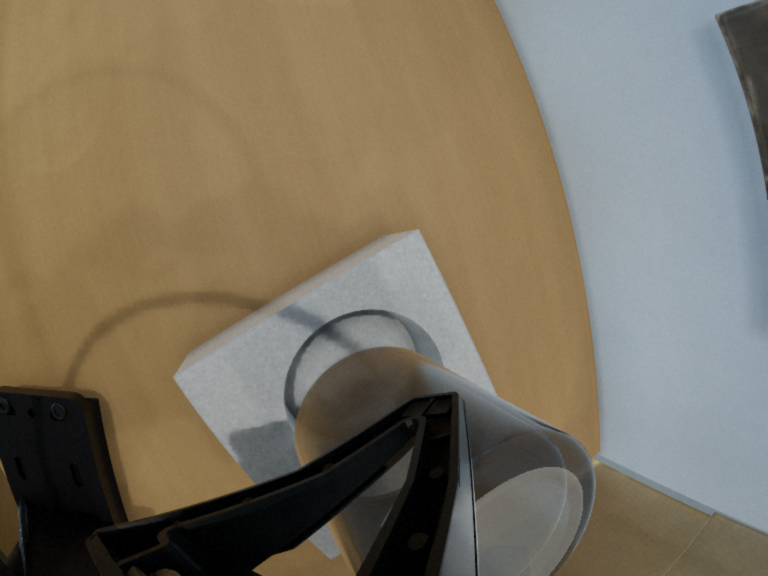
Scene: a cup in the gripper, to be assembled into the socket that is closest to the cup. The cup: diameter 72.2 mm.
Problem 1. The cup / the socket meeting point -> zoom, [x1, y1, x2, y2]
[190, 166, 600, 576]
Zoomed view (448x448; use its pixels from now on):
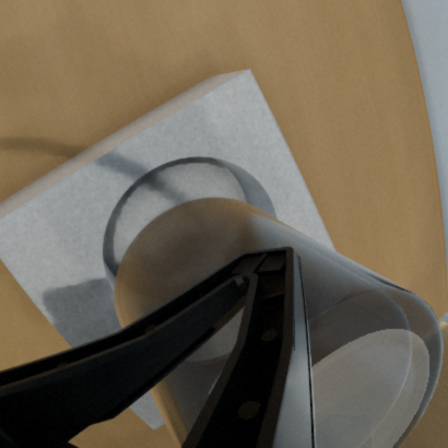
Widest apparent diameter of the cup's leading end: 185 px
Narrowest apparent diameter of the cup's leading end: 157 px
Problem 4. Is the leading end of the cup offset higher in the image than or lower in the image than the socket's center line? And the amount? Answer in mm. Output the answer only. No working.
10.9 mm lower
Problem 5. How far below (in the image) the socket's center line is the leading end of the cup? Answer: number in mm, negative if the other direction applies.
10.9
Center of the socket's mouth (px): [196, 248]
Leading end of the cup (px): [208, 288]
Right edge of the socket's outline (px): [278, 238]
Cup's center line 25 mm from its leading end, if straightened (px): [234, 318]
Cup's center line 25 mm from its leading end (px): [235, 317]
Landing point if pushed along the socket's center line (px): [195, 273]
